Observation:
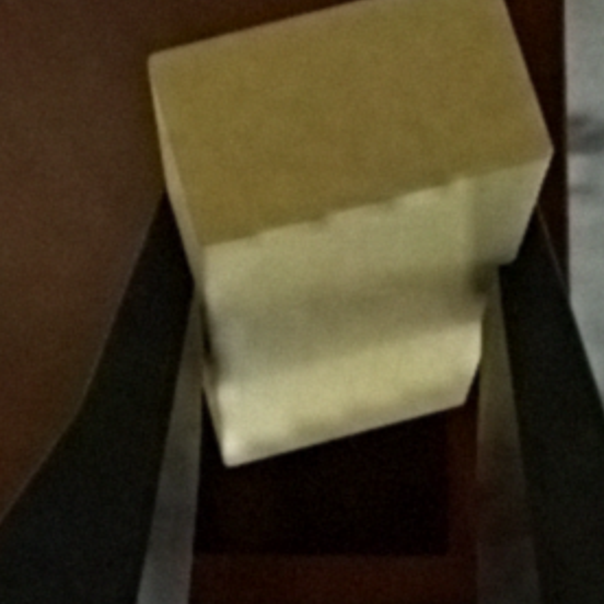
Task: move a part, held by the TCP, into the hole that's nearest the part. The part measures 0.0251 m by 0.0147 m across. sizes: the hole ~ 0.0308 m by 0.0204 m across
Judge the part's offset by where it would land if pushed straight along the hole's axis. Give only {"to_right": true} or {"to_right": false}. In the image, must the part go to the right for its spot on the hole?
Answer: {"to_right": false}
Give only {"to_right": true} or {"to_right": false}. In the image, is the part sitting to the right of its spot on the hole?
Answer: {"to_right": true}
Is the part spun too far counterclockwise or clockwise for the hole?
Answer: Counterclockwise
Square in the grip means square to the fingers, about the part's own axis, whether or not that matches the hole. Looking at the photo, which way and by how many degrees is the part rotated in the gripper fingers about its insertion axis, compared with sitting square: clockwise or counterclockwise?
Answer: counterclockwise, 18°
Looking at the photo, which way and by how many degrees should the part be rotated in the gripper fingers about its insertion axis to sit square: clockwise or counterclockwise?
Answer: clockwise, 18°
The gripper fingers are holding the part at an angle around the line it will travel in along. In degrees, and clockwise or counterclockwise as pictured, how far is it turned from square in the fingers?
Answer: 18 degrees, counterclockwise
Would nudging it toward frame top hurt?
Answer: Yes
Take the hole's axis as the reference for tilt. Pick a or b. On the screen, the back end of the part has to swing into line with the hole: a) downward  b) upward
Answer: a
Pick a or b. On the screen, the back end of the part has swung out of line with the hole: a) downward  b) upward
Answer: b
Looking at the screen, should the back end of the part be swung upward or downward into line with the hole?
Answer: downward
